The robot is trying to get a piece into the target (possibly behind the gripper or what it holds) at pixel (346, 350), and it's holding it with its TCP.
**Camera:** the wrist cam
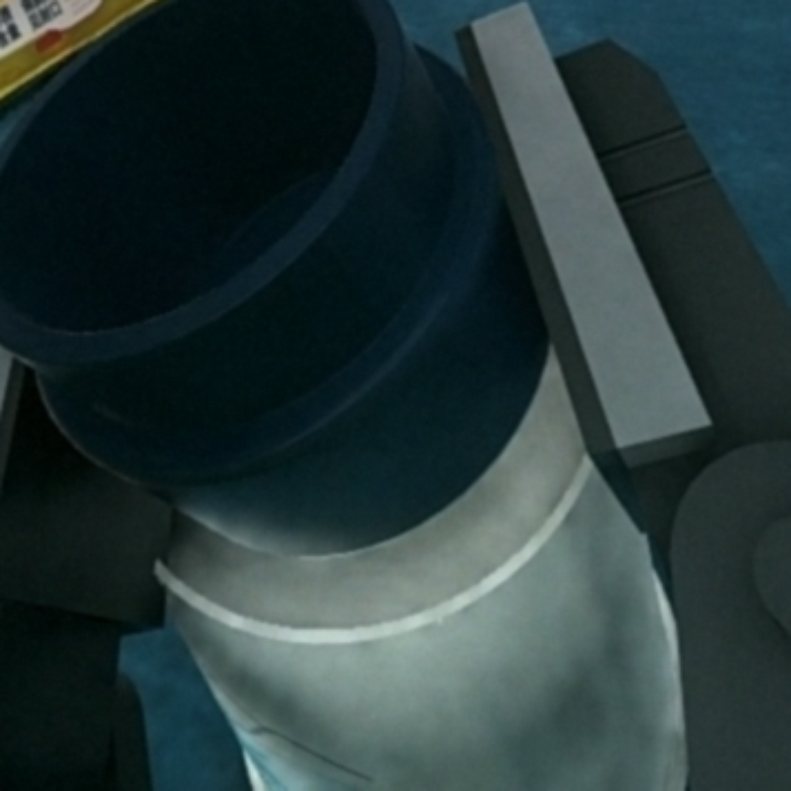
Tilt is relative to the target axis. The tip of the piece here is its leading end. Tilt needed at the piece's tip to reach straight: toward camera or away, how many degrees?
Toward, 4°

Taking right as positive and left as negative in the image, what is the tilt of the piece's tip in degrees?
13°

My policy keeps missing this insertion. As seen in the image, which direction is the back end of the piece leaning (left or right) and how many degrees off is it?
Left, 13 degrees

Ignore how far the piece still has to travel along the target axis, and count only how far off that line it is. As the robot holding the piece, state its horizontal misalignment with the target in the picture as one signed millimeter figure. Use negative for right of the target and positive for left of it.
-1 mm

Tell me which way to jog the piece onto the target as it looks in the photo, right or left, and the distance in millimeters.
Left, 1 millimeter

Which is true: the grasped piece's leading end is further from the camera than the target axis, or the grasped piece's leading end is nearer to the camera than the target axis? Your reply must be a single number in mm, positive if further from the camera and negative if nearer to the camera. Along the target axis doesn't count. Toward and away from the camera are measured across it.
-3

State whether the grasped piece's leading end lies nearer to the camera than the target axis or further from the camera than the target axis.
Nearer

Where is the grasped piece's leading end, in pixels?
(344, 319)

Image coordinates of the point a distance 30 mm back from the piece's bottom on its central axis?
(178, 129)

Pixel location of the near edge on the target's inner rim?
(435, 609)

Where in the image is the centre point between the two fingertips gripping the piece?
(301, 192)

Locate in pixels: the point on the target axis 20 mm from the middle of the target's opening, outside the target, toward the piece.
(299, 219)

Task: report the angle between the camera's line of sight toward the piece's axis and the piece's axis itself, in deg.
37 degrees

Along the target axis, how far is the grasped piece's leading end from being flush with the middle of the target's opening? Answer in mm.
8 mm

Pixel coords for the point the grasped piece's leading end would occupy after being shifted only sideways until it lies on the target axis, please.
(328, 300)

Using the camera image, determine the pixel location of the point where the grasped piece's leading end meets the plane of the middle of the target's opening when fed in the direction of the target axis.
(361, 369)

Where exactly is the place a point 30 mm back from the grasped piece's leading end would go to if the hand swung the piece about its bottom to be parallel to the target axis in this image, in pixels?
(259, 73)

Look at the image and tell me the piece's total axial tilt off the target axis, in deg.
14 degrees
